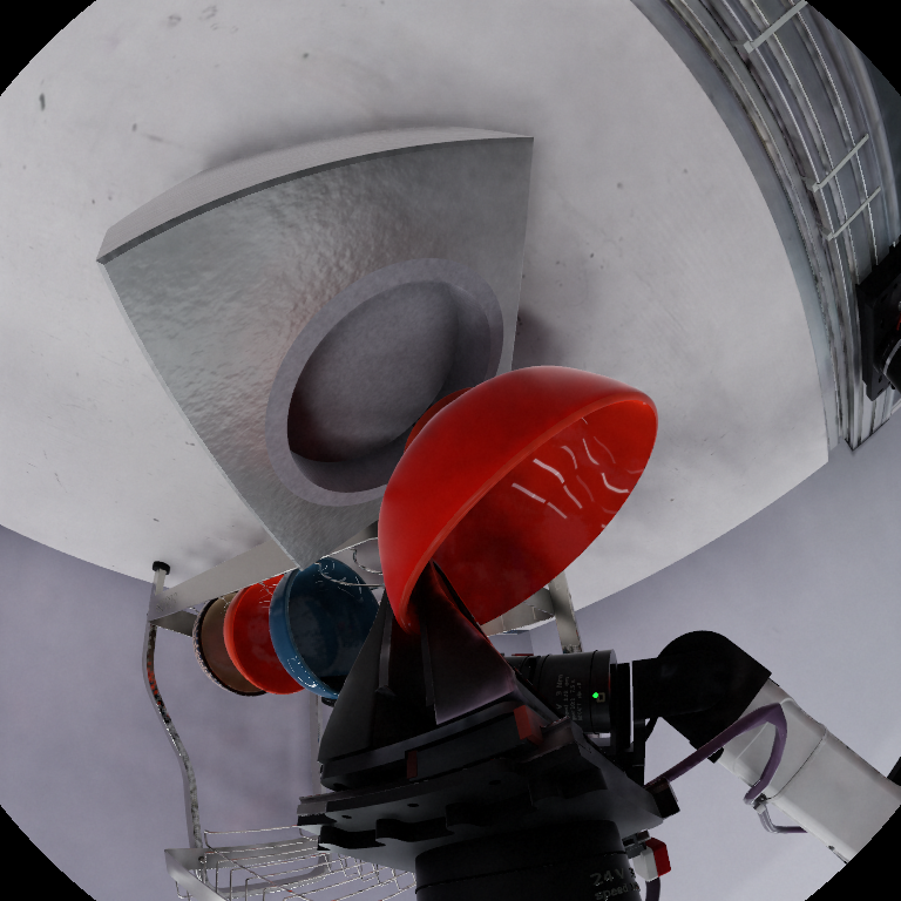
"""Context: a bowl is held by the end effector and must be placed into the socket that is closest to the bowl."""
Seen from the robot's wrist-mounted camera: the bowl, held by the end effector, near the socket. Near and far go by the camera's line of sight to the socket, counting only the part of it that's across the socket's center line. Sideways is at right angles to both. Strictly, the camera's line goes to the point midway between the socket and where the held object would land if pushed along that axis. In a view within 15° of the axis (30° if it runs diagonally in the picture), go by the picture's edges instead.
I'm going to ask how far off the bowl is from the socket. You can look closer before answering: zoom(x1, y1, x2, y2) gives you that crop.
zoom(170, 200, 700, 730)
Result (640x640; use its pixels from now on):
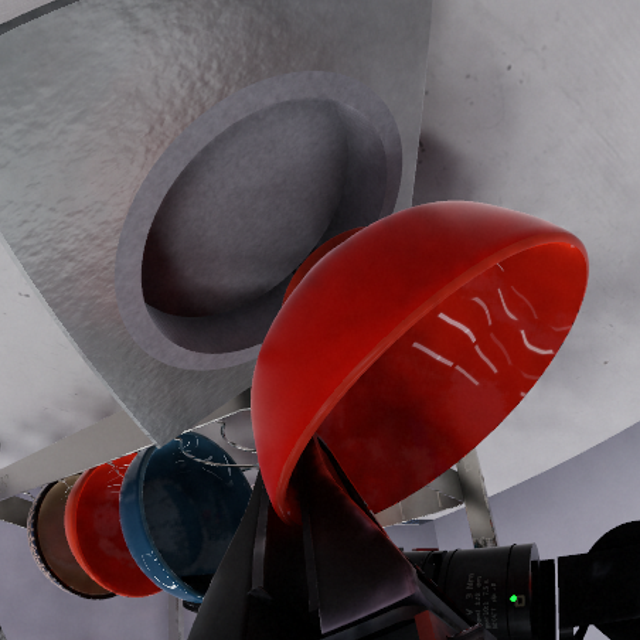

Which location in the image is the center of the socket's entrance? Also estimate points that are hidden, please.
[280, 240]

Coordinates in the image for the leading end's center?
[344, 287]

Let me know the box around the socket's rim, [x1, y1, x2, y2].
[141, 97, 386, 353]

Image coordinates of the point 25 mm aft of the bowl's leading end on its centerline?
[388, 334]

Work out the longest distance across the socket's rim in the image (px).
298

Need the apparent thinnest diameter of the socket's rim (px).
193

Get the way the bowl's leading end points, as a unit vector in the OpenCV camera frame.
[-0.54, -0.60, 0.59]

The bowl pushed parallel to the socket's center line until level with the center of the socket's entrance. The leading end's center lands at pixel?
[330, 274]

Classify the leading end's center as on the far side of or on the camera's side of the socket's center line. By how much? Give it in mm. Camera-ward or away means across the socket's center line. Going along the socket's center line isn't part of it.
33.7 mm to the far side

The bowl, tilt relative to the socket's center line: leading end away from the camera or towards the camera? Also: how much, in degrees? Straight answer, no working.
8° away

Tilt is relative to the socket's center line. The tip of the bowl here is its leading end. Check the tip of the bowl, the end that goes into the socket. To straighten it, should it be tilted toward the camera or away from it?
Toward the camera

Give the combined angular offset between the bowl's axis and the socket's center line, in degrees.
9
